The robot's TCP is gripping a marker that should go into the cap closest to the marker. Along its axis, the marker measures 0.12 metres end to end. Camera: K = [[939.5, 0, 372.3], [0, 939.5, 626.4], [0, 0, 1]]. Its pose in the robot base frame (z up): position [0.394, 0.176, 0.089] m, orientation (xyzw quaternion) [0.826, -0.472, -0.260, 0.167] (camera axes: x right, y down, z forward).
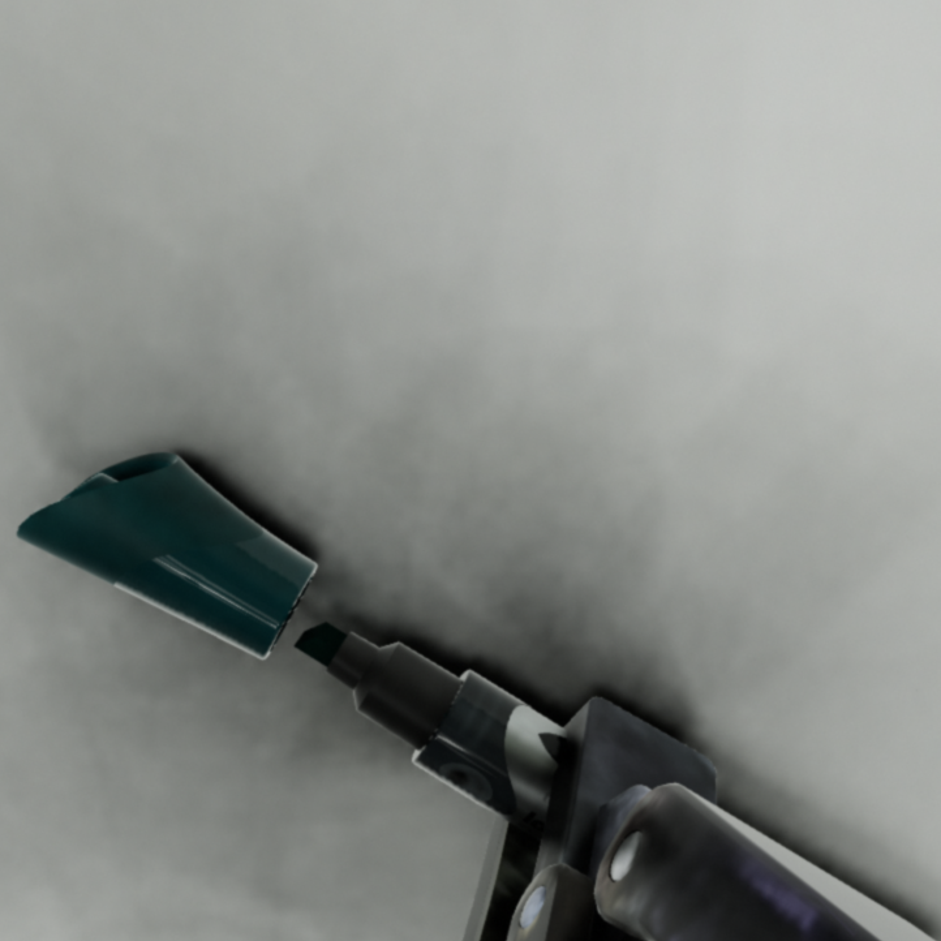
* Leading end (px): [301, 633]
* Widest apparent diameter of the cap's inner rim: 91 px
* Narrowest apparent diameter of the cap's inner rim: 3 px
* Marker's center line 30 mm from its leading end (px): [470, 738]
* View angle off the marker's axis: 86 degrees
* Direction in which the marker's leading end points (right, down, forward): [-0.85, -0.53, 0.01]
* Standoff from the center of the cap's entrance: 0.0028 m
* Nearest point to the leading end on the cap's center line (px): [307, 621]
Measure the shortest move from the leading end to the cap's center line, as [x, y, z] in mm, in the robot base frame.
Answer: [3.1, 0.0, 0.9]
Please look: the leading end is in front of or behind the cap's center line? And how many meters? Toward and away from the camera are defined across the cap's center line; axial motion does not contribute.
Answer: Can't tell exactly from this view: probably between 0.0130 m in front and 0.0100 m behind. I'd look again from closer, or from another side.
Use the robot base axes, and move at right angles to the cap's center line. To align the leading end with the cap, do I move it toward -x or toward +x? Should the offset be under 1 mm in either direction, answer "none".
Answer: +x
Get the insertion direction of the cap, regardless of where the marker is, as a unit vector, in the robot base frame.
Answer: [0.00, 1.00, 0.02]
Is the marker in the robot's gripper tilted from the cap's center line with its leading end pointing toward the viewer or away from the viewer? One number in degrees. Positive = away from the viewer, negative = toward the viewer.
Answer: 3
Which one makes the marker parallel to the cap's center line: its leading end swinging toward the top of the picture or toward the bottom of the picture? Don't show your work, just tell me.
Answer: Down
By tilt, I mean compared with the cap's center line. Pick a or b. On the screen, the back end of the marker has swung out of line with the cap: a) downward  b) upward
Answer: a
